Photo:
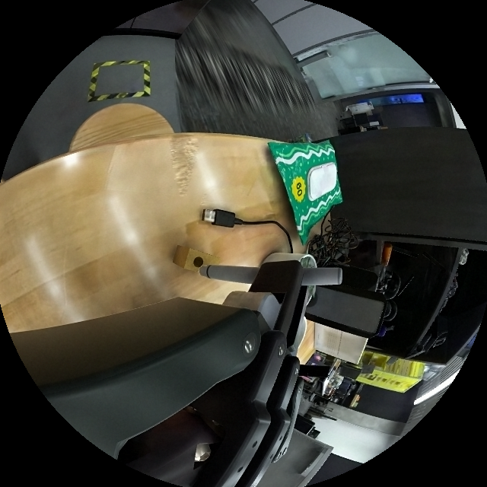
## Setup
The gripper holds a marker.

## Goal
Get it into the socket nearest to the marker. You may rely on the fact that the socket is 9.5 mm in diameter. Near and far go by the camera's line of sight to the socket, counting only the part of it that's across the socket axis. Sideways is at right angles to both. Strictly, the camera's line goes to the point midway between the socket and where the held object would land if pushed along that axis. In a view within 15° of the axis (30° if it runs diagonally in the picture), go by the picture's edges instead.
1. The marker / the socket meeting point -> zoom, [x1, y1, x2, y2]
[150, 210, 250, 310]
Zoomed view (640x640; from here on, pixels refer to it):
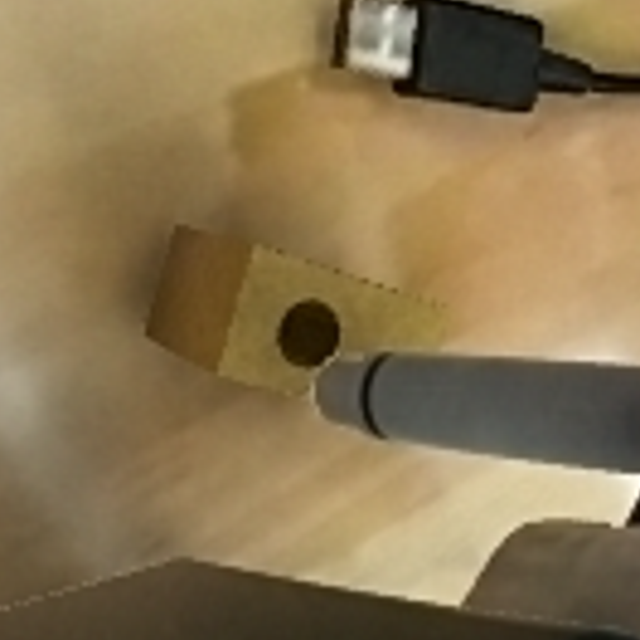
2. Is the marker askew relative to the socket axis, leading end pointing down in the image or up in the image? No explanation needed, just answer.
Down
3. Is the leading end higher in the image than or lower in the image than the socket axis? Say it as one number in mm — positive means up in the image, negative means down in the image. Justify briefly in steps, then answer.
Leading end at (305, 388), socket at (309, 334)
Gap along the axis ≈ 8.0 mm
Pushed straight in, it lands at (278, 376)
Its miss has a component of 50.5 px down in the image
Scale that way ≈ 7.55 px/mm
Offset = 50.5 / 7.55 = 6.7 mm
Answer: -6.7
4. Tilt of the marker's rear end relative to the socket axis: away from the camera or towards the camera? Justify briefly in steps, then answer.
Leading end at (305, 388)
30 mm back along its center line: (478, 403)
If it were straight, that would be at (436, 446)
The difference has a component of 28.9 px away from the camera
At about 7.55 px/mm, that's 28.9 / 7.55 = 3.8 mm
Its rear end leans asin(3.8 / 30) = 7° that way, so its leading end points towards the camera
Answer: Away
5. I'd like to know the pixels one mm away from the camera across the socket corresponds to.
6.6
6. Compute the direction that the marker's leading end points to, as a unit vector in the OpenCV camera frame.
[-0.80, 0.06, 0.60]
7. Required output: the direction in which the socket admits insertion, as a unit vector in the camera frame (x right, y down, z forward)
[-0.67, -0.07, 0.74]
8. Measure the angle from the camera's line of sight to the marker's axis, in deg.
38°
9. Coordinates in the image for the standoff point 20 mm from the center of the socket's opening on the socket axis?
(385, 361)
